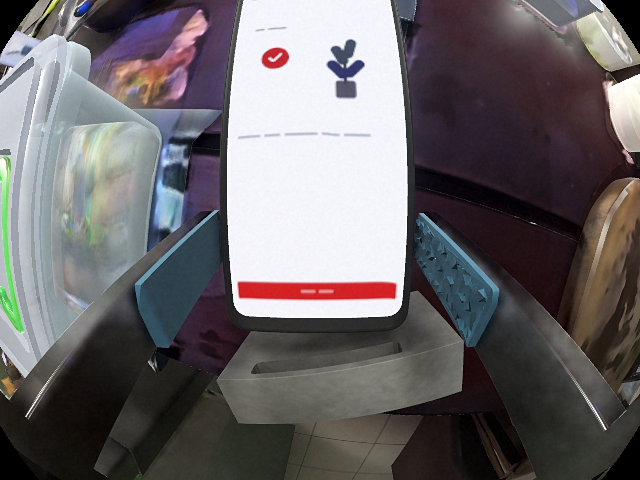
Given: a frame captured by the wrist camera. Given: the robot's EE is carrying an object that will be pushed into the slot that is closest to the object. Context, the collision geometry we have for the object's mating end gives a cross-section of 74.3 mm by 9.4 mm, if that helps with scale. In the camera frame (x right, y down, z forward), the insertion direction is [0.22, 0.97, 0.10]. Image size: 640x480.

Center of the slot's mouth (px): (324, 360)
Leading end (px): (317, 329)
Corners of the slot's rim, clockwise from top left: (256, 362), (398, 340), (403, 351), (249, 374)
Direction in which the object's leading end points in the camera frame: [0.00, 0.99, 0.14]
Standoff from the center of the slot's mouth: 23.3 mm
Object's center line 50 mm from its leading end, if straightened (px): (288, 210)
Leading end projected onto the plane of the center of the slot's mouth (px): (329, 373)

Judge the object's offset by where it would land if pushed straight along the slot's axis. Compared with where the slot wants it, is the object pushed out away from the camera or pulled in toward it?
Pulled in

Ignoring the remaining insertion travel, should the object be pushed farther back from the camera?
Yes.

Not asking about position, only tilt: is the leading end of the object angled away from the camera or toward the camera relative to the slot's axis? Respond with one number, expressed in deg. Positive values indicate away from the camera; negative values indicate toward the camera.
+4

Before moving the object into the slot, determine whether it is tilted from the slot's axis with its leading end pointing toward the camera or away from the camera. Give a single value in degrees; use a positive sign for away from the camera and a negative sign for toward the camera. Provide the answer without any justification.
+4

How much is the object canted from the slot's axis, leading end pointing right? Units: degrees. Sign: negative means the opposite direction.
-12

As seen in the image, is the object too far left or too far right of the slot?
Too far right

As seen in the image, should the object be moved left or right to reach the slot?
Left

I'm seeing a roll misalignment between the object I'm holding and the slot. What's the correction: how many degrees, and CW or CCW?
4° CW

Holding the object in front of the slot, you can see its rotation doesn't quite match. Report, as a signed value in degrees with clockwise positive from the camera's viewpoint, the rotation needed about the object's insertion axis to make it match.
+4 degrees

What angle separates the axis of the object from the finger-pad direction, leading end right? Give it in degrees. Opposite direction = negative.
0
